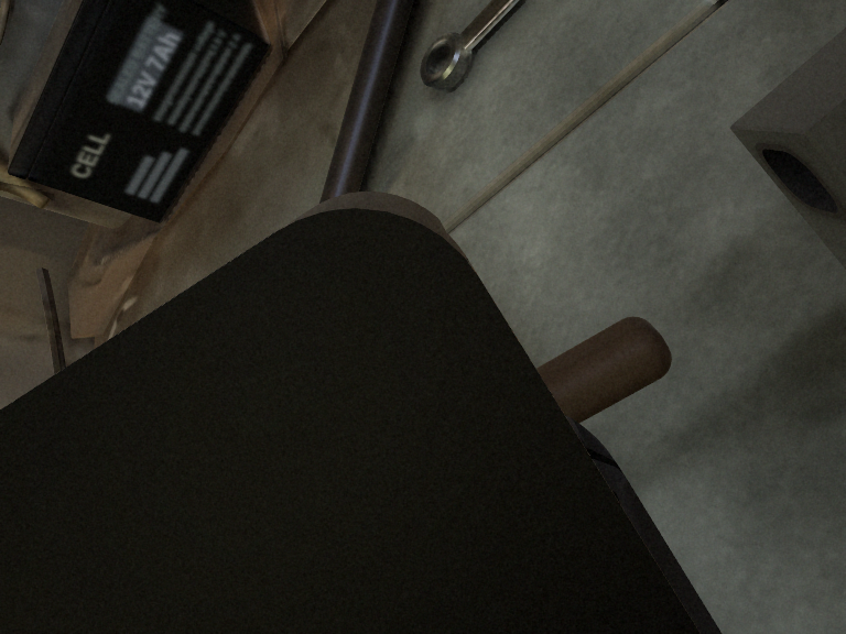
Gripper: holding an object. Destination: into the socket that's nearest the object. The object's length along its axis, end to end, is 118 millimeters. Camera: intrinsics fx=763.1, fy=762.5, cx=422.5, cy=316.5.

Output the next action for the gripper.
Tilt the object's tail end 10° down in the image and 5° farther from the camera, pivoting on its leading end. Shift the object 5.5 mm up in the image and 13.2 mm closer to the camera. Then guide it straight in.
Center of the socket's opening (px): (798, 180)
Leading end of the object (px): (660, 336)
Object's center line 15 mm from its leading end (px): (584, 379)
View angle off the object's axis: 86°
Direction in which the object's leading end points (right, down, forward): [0.84, -0.51, -0.17]
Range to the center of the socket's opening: 12.8 cm
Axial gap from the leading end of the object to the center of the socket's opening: 30.2 mm
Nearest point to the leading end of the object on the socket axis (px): (637, 311)
